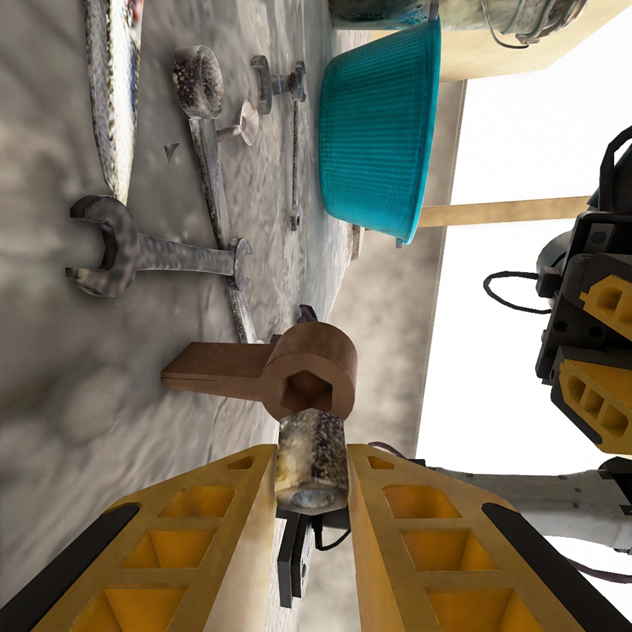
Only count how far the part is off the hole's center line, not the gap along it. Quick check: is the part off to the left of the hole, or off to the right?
It's off to the right.

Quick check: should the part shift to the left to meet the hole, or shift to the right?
It should shift to the left.

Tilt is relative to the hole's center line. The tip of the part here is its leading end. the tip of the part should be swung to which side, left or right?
right

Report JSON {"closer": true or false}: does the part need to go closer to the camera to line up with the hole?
{"closer": false}

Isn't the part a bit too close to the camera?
Yes

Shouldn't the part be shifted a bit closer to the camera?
No

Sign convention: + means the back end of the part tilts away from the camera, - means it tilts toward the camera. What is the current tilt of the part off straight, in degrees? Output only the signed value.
+13

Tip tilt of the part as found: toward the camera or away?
As found, the tip is tilted 13° toward the camera.
